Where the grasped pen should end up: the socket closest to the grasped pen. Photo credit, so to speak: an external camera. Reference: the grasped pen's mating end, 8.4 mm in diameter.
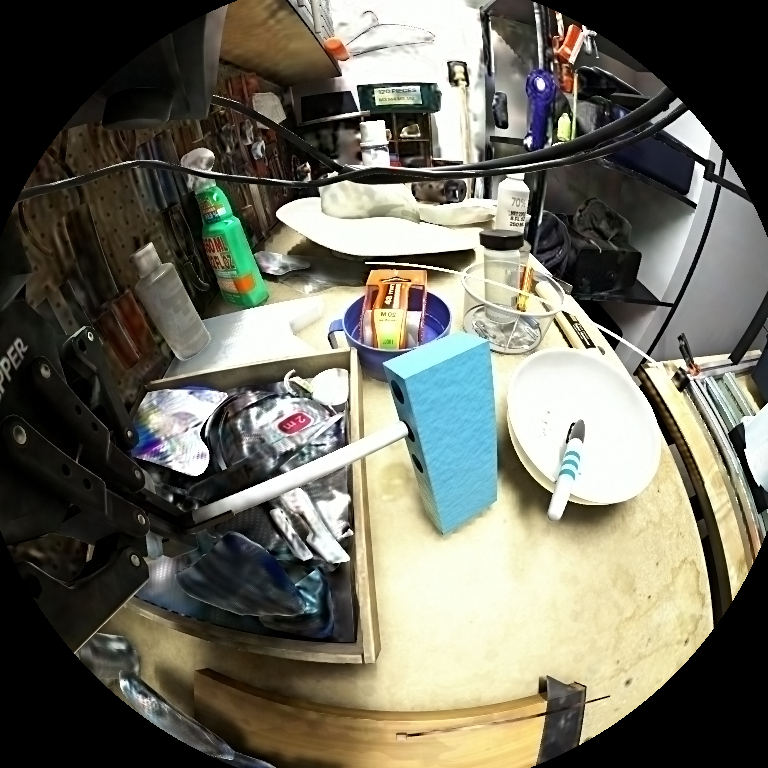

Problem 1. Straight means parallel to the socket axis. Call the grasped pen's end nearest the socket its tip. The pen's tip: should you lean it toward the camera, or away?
toward

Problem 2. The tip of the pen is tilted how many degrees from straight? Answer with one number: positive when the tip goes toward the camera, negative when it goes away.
-7°
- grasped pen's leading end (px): [404, 428]
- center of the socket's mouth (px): [408, 431]
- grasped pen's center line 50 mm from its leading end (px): [311, 471]
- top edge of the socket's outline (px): [402, 420]
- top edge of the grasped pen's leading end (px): [400, 420]
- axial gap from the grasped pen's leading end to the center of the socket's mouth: 2 mm
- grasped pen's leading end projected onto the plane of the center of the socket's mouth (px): [407, 426]
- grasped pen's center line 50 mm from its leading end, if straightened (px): [312, 471]
